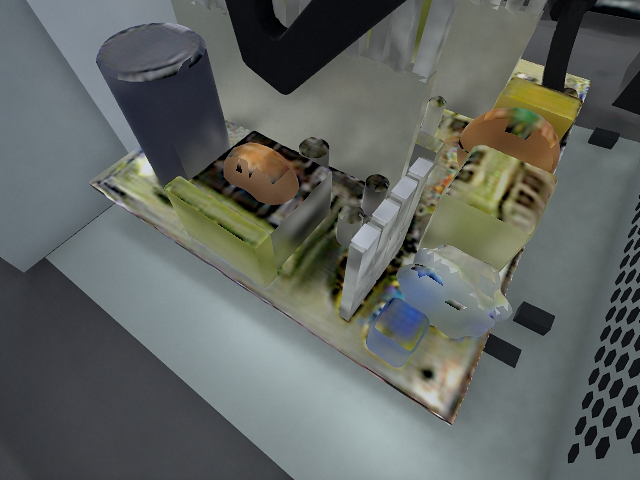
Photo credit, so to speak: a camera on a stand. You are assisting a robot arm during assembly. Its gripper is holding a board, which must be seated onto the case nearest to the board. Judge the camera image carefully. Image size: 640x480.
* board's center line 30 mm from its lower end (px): (388,35)
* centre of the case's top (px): (352,198)
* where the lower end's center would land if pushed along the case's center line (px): (372,152)
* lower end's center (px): (373,129)
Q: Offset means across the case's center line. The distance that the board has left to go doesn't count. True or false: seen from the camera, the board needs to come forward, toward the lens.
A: True
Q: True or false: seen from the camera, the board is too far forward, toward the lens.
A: False
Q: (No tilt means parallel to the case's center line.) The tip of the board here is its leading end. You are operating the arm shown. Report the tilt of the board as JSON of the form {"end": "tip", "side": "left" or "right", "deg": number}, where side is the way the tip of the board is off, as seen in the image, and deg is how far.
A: {"end": "tip", "side": "left", "deg": 6}
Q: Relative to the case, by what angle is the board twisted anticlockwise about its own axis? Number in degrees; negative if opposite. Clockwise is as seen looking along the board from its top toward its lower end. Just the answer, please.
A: 2
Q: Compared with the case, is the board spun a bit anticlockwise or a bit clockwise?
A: anticlockwise
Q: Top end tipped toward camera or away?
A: toward
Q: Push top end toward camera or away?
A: away
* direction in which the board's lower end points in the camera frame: [-0.01, 0.55, 0.83]
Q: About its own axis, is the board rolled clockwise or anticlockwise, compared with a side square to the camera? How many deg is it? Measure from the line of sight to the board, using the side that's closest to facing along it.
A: clockwise, 23°
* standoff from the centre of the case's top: 9.9 mm
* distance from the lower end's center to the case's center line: 23.3 mm
